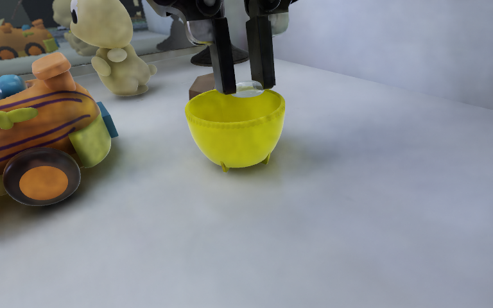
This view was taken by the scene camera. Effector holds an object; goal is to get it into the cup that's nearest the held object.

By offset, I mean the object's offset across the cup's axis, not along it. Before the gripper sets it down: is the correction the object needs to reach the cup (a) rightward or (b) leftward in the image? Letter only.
b

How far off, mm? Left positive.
-7.7 mm

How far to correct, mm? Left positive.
7.7 mm

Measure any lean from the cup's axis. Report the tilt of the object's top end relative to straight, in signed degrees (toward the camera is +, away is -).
-6.1°

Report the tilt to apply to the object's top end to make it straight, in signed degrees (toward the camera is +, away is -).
+6.1°

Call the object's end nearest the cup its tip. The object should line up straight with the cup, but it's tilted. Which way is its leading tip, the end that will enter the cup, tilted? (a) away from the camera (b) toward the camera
b
